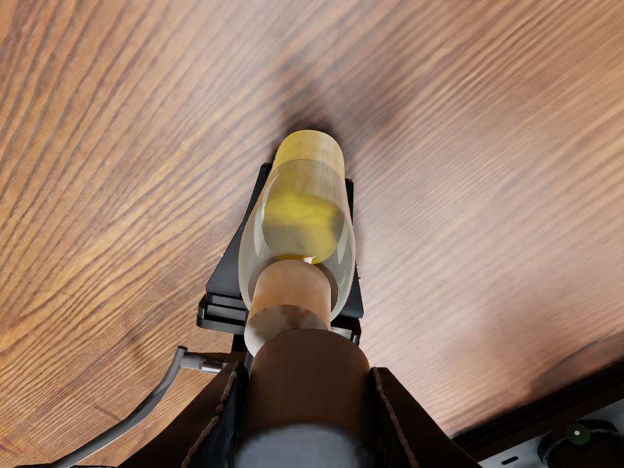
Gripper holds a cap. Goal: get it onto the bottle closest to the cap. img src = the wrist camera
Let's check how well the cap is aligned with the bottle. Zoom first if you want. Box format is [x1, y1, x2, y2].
[150, 178, 440, 468]
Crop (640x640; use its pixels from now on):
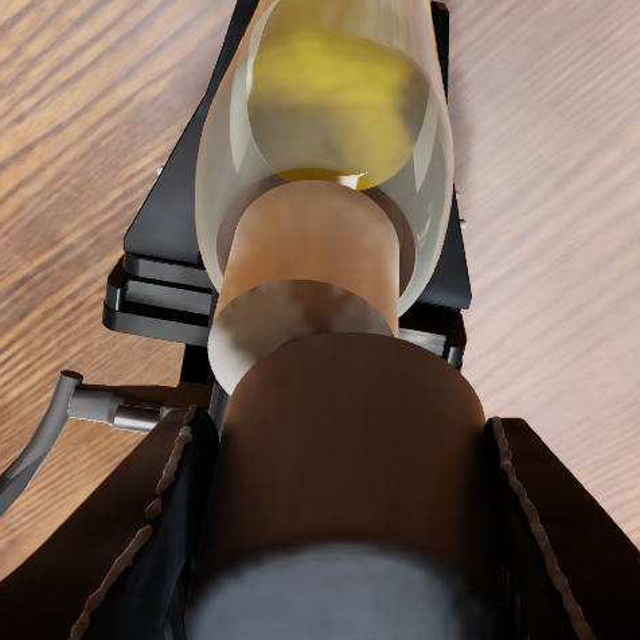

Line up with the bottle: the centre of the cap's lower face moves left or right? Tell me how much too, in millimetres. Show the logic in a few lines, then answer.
Leading end at [355, 433], bottle at [302, 360]
Gap along the axis ≈ 12.1 mm
Pushed straight on, it lands at [358, 363]
Its miss has a component of 56.6 px right
Scale that way ≈ 7.33 px/mm
Offset = 56.6 / 7.33 = 7.7 mm
Answer: 7.7 mm left
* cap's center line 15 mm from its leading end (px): [350, 544]
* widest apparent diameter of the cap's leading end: 261 px
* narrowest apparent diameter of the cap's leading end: 188 px
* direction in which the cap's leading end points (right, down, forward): [0.03, -0.45, 0.89]
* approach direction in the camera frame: [0.03, -0.45, 0.89]
